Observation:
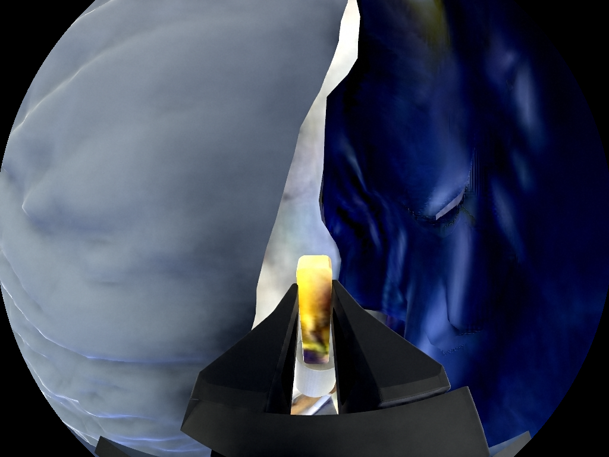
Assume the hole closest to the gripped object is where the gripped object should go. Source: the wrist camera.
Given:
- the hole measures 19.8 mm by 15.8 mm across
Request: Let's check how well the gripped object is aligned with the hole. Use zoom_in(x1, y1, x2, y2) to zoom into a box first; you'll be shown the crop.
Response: zoom_in(230, 270, 360, 400)
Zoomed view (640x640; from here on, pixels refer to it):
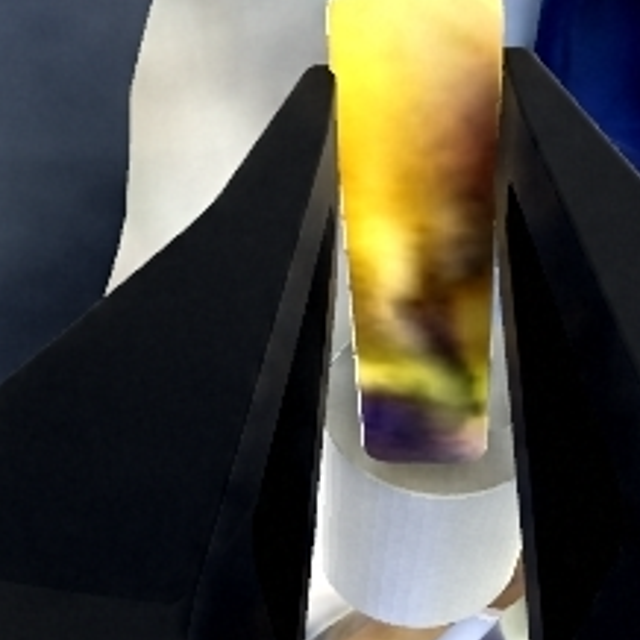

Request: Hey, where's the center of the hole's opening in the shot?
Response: (442, 398)

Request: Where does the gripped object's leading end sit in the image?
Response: (426, 430)

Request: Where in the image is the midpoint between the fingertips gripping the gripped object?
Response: (416, 100)

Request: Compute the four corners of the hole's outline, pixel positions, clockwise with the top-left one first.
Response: (373, 368), (489, 354), (514, 426), (391, 443)

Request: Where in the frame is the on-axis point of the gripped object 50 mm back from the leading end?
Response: (421, 202)

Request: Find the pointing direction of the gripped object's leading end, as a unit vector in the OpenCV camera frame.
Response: [0.05, 0.93, 0.36]

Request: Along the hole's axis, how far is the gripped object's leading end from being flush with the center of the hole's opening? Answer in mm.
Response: 5 mm

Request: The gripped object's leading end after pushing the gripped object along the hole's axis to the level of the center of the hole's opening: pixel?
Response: (423, 447)

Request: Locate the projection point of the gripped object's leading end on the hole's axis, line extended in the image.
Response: (445, 380)

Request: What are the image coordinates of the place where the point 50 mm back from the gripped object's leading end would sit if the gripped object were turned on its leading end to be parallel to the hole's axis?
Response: (458, 200)

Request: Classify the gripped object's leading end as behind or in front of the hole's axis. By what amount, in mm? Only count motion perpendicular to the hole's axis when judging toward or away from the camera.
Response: in front, 10 mm

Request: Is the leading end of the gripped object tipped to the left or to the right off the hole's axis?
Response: right

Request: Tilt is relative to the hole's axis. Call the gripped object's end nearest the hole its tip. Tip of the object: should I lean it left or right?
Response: Left.

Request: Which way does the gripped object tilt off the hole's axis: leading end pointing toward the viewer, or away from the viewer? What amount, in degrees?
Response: away, 1 degree

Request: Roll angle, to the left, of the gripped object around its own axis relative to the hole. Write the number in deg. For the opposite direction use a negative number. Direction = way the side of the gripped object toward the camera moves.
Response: +14

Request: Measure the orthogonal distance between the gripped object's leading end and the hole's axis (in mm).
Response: 11 mm
